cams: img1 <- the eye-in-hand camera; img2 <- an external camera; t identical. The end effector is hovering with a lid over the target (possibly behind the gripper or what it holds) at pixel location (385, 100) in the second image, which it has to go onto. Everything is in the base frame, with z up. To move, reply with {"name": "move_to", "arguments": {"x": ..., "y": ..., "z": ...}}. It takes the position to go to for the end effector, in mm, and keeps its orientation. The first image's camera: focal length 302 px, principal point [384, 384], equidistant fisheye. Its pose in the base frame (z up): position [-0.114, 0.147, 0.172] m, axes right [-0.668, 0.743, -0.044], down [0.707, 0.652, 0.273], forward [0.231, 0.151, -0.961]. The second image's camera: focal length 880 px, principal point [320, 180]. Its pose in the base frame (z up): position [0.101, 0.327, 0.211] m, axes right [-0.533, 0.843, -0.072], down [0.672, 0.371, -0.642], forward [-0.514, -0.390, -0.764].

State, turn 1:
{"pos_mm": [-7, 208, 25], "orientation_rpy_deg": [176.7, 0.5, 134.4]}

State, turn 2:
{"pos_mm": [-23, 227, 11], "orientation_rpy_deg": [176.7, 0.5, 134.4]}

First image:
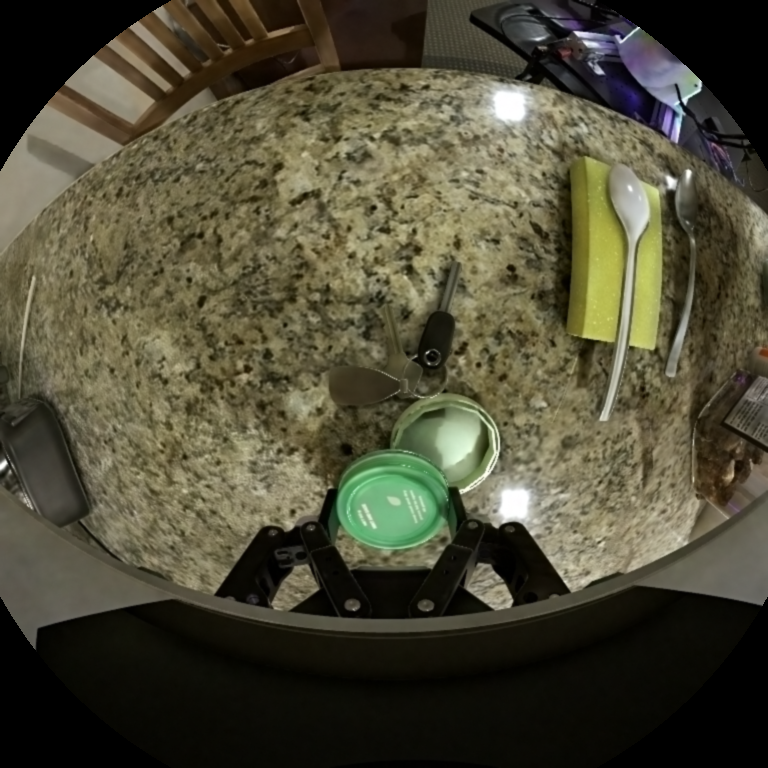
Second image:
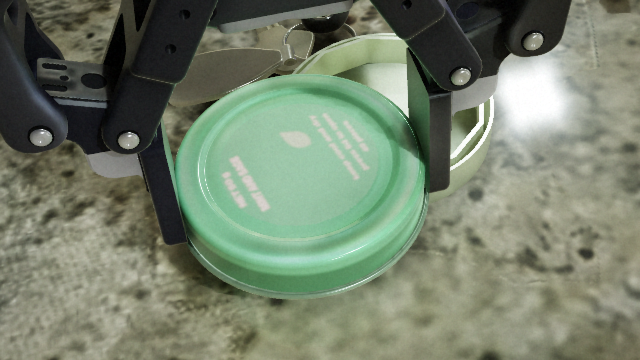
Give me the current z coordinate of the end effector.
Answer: 11 mm
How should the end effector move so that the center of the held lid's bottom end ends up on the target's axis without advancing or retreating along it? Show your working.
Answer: Now at [-23, 227, 11]
Move by [-45, 2, 0]
x: -23 - 45 = -68
y: 227 + 2 = 229
z: 11 + 0 = 11
Answer: {"name": "move_to", "arguments": {"x": -68, "y": 229, "z": 11}}
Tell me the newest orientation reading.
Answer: [176.7, 0.5, 134.4]
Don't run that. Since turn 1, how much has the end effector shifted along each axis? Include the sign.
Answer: [-16, 19, -14]
